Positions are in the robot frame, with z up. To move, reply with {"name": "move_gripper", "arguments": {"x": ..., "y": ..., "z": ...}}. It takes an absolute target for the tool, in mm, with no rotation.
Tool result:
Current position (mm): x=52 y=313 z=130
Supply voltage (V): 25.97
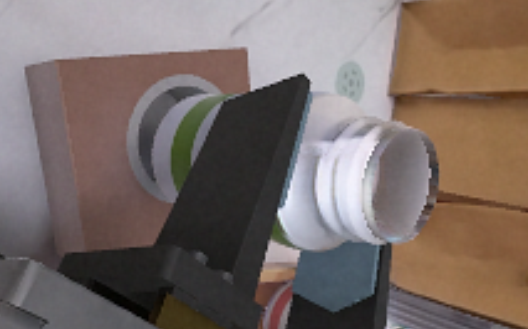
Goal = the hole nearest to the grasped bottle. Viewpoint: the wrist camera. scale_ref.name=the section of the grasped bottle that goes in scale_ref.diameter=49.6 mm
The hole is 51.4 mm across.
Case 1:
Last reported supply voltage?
25.97 V
